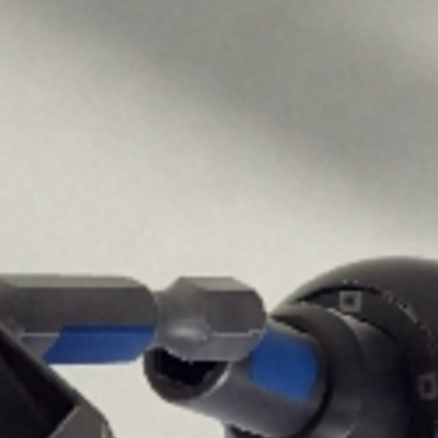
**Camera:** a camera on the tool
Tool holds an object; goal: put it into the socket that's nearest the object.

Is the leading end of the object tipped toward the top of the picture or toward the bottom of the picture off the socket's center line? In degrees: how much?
up, 17°
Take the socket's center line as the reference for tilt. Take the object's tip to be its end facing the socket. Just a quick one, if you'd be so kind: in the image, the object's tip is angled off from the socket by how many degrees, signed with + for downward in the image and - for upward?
-17°
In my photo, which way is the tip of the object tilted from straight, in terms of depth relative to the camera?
Toward the camera
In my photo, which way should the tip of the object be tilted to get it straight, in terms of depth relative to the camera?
Away from the camera
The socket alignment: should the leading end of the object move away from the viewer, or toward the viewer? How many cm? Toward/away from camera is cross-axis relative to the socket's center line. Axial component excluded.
away, 0.76 cm
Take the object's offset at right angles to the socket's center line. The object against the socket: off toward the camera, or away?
toward the camera
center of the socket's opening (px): [186, 347]
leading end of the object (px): [245, 318]
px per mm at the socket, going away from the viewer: 8.9
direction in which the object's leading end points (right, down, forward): [0.73, 0.03, 0.68]
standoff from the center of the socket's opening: 0.37 cm
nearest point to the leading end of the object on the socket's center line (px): [162, 338]
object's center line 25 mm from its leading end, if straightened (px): [61, 241]
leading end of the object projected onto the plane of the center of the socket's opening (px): [269, 328]
